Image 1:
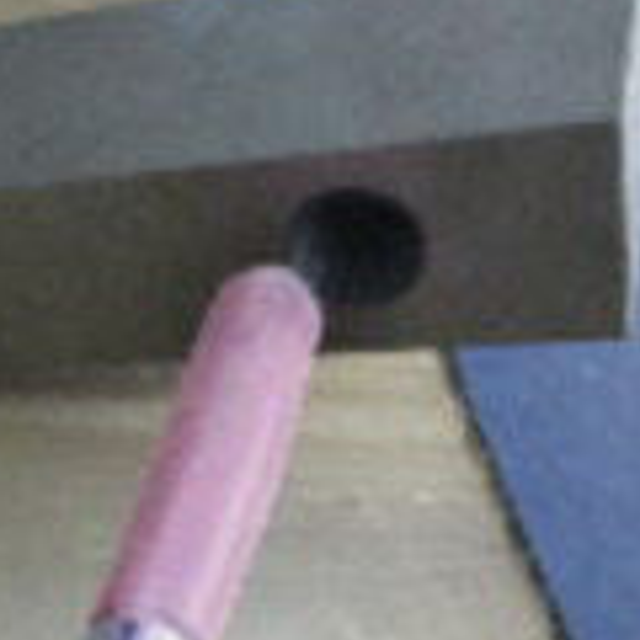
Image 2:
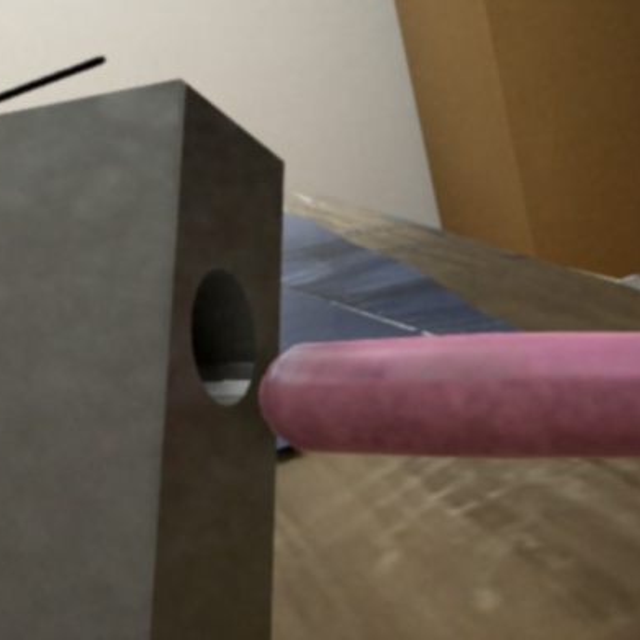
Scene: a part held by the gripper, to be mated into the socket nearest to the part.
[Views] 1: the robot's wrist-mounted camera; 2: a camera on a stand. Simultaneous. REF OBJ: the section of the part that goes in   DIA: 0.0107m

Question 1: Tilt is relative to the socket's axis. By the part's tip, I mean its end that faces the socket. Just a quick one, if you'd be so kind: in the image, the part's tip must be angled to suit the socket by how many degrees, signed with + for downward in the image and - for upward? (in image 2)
+1.7°

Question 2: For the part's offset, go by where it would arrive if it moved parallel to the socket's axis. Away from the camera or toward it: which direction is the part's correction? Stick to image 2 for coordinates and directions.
Away from the camera.

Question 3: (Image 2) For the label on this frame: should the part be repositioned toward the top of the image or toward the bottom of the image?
Top
